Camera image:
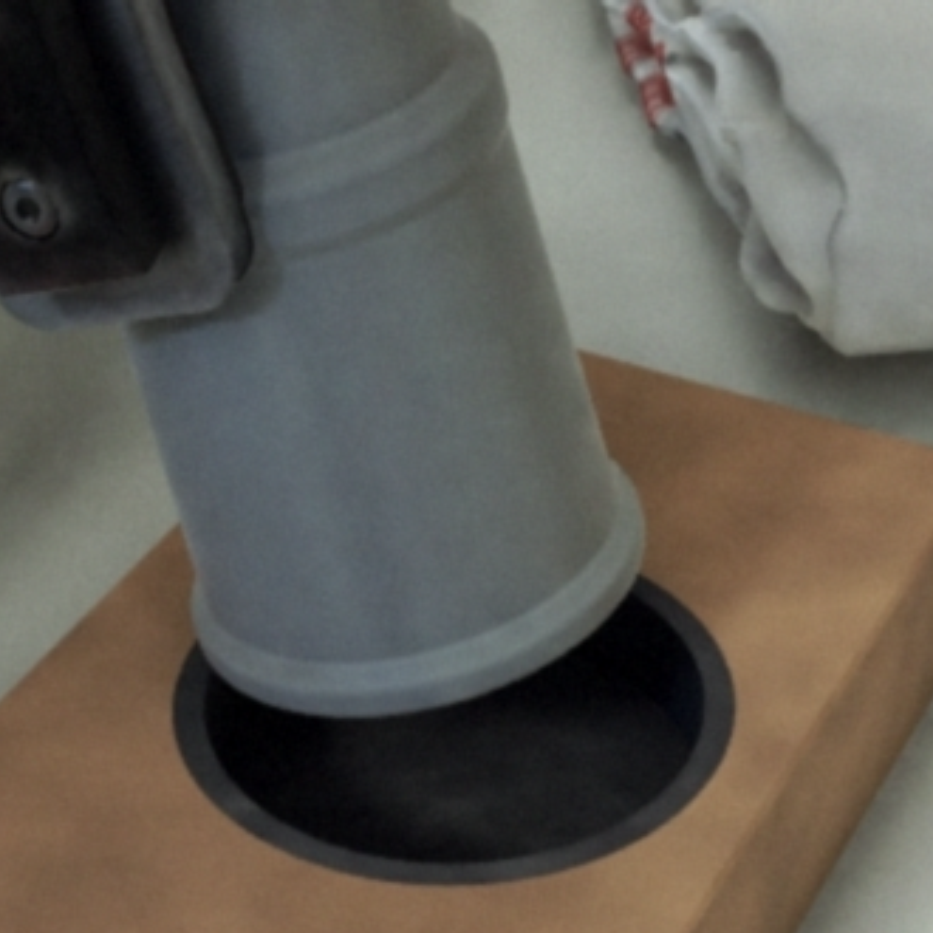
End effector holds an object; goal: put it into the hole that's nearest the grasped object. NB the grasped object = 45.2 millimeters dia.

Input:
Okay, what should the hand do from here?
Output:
Tilt the object's rear end 13° to the right and 3° nearer to the camera, pivoting on its bottom. Shift the object 2.9 mm to the right and 10.8 mm nearer to the camera. Then guide it straight in.
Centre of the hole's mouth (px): x=457, y=696
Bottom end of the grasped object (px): x=424, y=579
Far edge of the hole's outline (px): x=451, y=549
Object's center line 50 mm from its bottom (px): x=279, y=110
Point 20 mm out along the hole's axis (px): x=452, y=528
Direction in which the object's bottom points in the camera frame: [0.15, 0.74, 0.66]
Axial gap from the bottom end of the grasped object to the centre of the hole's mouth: 6.1 mm
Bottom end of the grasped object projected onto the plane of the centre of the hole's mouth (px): x=426, y=629
